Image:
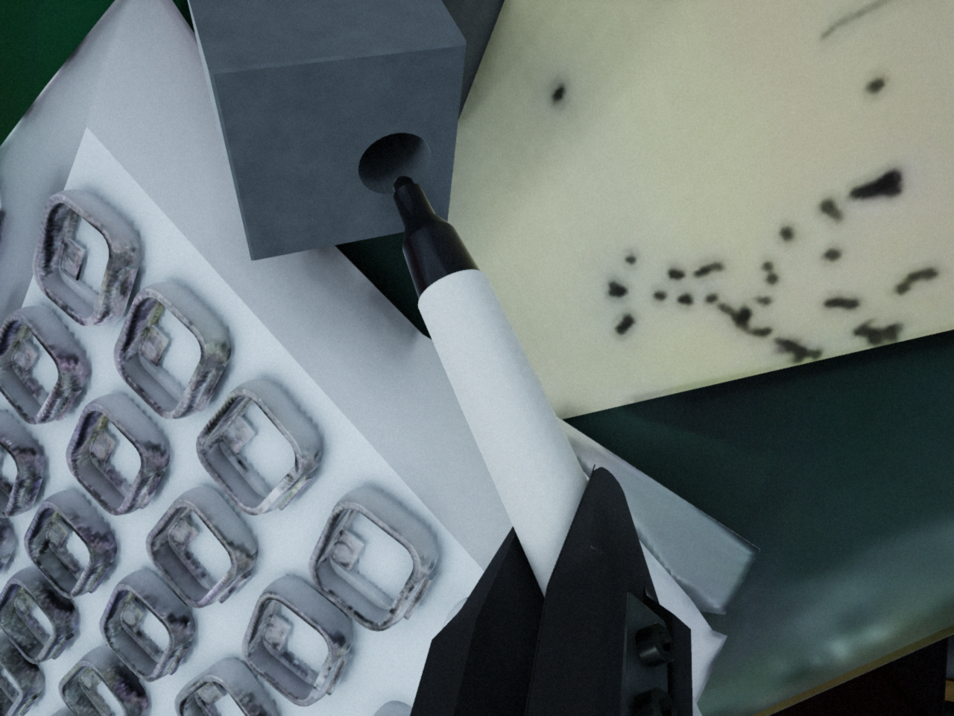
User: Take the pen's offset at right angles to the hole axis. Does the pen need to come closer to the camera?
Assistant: No.
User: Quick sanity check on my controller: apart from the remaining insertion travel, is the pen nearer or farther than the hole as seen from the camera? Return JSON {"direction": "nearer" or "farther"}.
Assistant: {"direction": "nearer"}
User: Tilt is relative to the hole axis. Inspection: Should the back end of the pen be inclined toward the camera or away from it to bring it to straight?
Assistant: The back end should be inclined 11° toward the camera.
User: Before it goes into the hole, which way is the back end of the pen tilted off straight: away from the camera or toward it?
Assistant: The back end is tilted 11° away from the camera.
